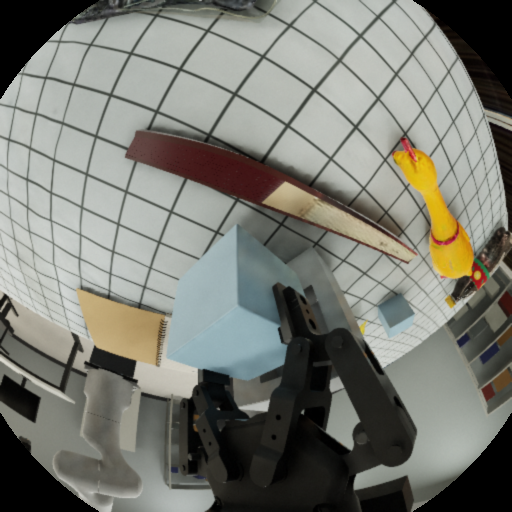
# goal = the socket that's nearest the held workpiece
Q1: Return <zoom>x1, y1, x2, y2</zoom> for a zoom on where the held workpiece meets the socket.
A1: <zoom>170, 240, 370, 440</zoom>
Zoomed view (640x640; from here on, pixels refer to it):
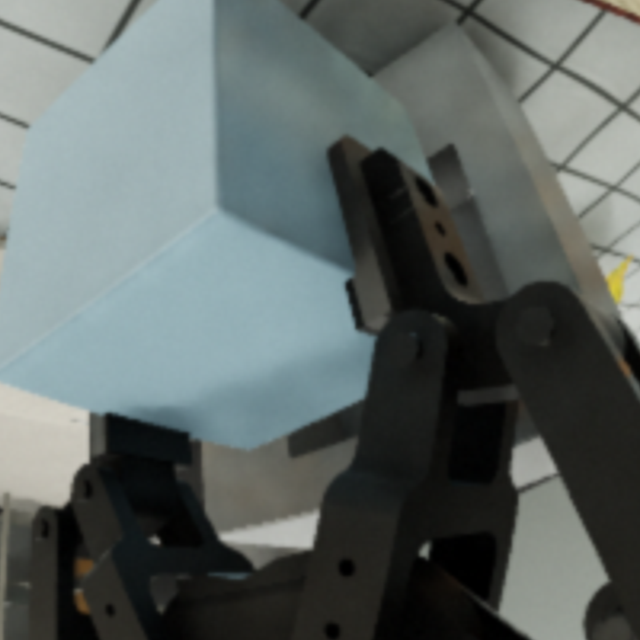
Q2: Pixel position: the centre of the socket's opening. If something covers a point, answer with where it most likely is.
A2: (376, 301)
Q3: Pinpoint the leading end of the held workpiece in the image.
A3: (332, 279)
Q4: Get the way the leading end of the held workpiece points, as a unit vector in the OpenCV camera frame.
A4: [0.69, 0.52, 0.50]
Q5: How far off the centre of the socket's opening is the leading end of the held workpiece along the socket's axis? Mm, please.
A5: 19.6 mm
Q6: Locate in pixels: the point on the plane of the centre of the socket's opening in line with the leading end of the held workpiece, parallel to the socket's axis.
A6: (375, 303)
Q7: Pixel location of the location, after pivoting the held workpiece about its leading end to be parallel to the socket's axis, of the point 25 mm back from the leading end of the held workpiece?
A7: (266, 241)
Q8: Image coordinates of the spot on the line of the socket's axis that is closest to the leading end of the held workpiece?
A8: (333, 277)
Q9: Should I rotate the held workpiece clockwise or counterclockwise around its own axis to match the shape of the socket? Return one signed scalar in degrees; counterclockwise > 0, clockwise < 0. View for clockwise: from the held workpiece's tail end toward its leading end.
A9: -2
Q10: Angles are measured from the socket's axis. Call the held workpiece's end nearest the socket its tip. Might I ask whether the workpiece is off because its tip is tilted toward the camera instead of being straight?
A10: Yes
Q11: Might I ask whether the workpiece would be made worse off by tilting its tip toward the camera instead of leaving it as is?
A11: Yes
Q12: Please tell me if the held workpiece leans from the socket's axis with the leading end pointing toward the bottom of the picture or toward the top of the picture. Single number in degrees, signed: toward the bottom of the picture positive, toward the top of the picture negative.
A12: -3
